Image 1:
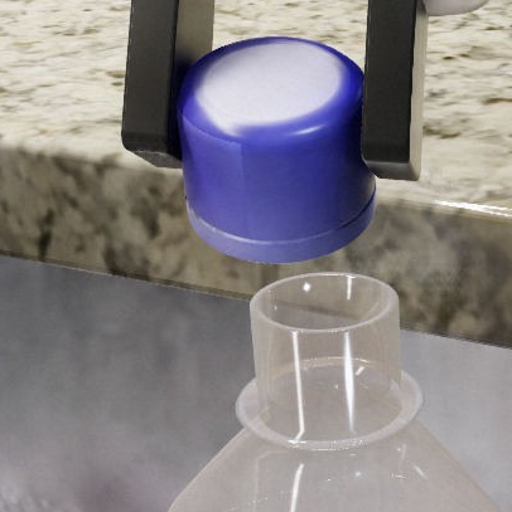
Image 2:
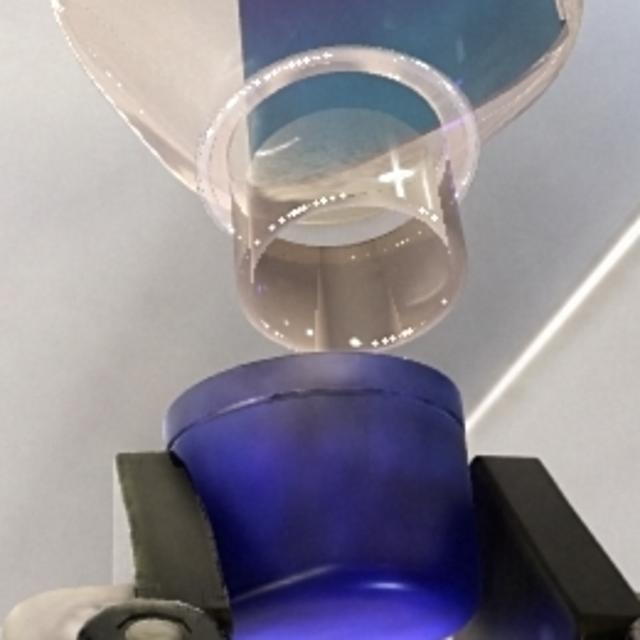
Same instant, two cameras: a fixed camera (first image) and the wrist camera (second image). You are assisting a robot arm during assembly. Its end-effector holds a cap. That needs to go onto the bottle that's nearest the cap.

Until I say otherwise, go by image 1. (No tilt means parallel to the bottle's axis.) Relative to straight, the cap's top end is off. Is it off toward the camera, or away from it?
toward

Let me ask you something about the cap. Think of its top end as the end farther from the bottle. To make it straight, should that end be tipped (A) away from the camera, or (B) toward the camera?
A

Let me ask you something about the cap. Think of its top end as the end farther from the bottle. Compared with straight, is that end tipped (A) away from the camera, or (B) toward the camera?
B

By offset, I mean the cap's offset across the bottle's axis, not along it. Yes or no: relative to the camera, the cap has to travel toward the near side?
No

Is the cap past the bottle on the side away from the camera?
No

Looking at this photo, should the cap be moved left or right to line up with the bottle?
It should be moved right.

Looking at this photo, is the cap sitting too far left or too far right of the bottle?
It's sitting too far left.
